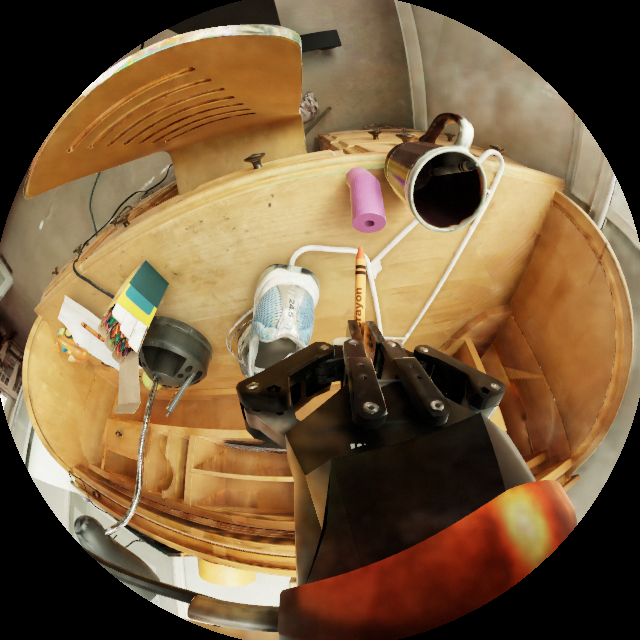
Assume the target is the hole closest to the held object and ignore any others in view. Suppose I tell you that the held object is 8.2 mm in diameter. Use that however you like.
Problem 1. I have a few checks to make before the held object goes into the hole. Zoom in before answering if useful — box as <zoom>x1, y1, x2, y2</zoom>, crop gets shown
<zoom>300, 190, 400, 290</zoom>
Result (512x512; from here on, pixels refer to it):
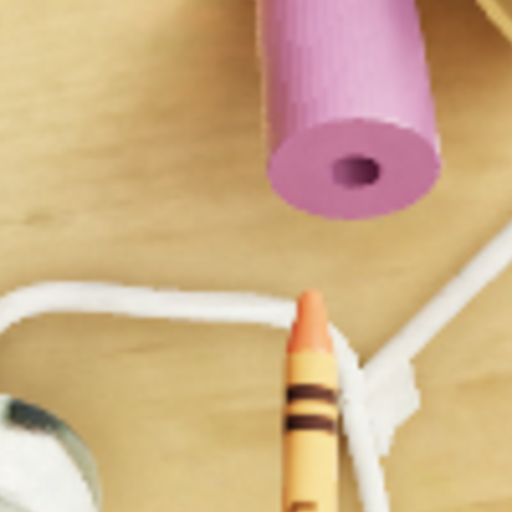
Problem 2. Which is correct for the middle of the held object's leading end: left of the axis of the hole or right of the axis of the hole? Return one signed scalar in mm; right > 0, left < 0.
-8.6
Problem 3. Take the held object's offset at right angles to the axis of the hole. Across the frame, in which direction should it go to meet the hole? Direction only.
right
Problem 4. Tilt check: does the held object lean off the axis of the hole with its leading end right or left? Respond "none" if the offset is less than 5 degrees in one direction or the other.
none
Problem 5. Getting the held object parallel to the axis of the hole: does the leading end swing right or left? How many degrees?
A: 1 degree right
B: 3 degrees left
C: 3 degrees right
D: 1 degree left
B
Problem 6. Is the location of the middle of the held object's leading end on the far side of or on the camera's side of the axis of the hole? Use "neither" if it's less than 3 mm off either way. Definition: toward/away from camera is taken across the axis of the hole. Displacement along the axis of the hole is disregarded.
neither
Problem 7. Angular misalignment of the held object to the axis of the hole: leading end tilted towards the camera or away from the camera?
Towards
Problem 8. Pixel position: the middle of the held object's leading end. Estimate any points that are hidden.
[310, 291]
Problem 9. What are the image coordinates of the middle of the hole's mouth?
[354, 171]
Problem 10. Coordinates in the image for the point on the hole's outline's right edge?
[381, 170]
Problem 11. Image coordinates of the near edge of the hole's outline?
[353, 155]
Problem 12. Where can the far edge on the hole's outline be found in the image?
[355, 187]
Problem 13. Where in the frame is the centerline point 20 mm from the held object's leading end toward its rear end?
[309, 413]
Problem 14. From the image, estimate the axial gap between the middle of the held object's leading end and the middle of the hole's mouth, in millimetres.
22.7
